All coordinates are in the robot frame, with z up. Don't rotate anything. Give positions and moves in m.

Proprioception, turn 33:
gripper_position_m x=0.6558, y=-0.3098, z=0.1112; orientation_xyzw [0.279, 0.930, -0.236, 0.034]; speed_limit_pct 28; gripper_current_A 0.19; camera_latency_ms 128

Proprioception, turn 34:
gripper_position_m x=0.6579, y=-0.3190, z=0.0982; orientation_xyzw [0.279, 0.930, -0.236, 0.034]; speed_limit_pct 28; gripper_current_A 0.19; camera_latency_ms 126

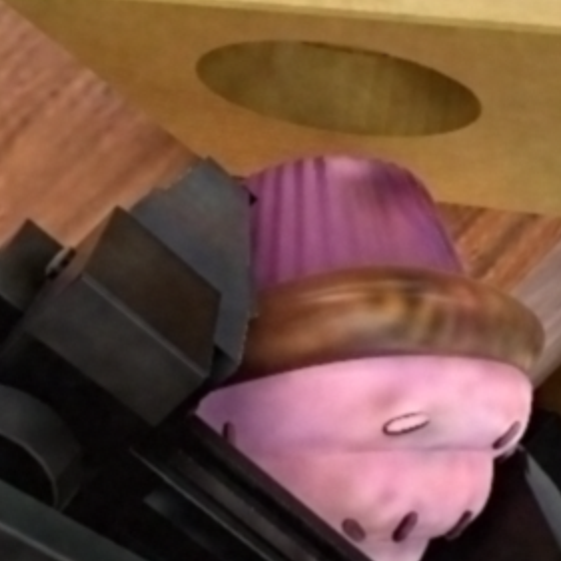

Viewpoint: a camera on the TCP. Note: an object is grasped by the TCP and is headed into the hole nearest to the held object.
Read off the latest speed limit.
28%

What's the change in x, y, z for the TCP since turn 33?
x=0.0021, y=-0.0092, z=-0.0130

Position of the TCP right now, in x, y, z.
x=0.6579, y=-0.3190, z=0.0982
